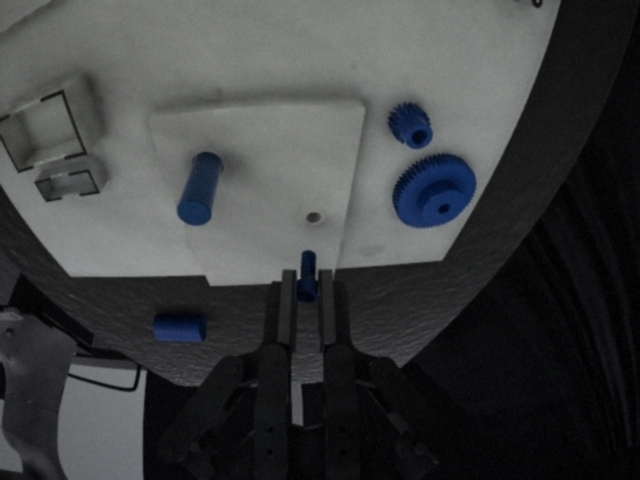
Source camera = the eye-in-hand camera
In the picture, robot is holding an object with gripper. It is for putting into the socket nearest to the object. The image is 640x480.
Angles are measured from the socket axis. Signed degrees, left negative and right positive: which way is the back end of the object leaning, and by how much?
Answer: -7.1°
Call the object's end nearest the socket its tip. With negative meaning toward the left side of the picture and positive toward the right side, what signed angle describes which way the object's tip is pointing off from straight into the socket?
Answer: +7.1°
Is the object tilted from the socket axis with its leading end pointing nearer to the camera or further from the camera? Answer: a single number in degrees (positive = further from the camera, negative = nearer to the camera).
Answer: 1.9
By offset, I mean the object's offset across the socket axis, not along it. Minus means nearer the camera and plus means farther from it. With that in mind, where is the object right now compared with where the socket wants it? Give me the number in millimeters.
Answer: -3.3 mm
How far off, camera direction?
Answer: 3.3 mm too close to the camera.
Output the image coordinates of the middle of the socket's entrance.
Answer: (313, 217)
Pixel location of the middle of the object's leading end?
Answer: (308, 254)
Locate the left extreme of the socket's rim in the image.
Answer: (306, 218)
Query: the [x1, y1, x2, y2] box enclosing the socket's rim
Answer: [306, 212, 320, 222]
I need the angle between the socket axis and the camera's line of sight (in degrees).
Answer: 46.0°
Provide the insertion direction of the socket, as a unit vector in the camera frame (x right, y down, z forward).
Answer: [-0.12, -0.76, 0.63]
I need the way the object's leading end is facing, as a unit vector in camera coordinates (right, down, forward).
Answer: [0.01, -0.75, 0.66]
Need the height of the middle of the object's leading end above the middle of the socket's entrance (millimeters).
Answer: 29.8 mm
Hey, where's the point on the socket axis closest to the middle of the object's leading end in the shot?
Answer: (319, 256)
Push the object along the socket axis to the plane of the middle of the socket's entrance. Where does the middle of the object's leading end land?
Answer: (304, 215)
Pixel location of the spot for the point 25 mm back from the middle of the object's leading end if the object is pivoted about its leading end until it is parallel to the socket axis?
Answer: (313, 294)
